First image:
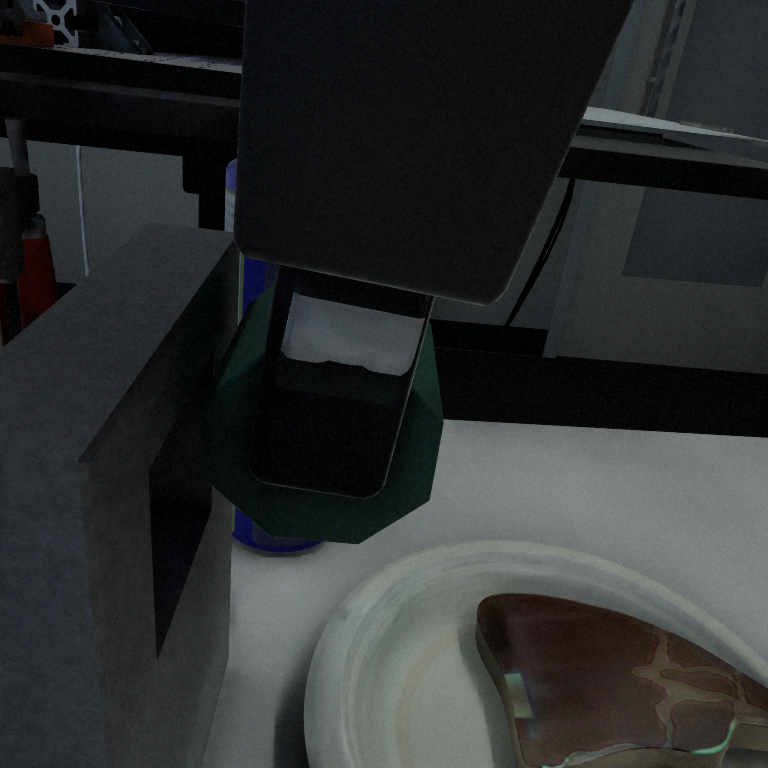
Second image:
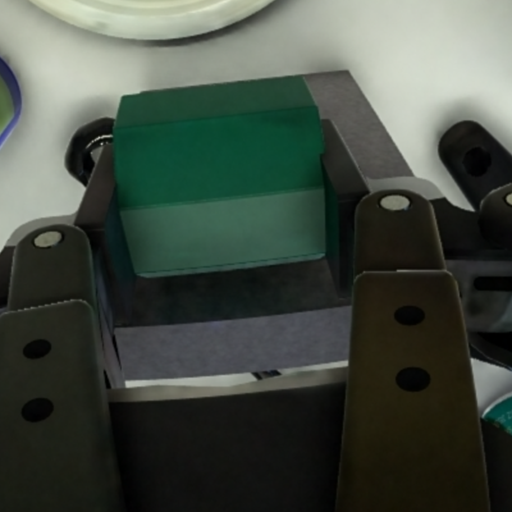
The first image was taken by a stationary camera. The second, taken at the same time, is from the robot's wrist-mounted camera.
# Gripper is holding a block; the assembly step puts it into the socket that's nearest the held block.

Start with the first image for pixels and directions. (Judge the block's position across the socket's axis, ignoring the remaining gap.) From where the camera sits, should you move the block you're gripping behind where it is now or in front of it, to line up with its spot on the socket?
In front
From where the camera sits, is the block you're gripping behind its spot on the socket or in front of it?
Behind
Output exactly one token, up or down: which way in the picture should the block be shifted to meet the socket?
down
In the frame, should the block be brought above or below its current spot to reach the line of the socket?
Below
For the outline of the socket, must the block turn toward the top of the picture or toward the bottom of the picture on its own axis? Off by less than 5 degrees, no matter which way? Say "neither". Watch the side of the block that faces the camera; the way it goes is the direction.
neither
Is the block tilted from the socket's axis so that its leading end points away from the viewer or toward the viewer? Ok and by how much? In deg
0 degrees
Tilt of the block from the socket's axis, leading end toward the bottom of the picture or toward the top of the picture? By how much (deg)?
1 degree down
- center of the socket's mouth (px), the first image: (186, 494)
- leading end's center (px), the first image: (228, 382)
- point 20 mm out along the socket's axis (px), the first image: (297, 505)
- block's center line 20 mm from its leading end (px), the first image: (334, 393)
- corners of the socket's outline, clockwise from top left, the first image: (213, 349), (211, 509), (156, 662), (148, 471)
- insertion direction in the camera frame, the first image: [-0.99, -0.11, -0.05]
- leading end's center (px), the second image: (230, 247)
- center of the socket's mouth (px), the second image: (280, 216)
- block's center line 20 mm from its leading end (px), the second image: (222, 176)
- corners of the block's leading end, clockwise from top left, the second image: (148, 231), (307, 214), (322, 262), (144, 282)
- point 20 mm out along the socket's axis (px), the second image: (276, 150)
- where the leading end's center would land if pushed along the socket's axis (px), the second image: (232, 261)
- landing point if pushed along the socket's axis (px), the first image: (204, 380)
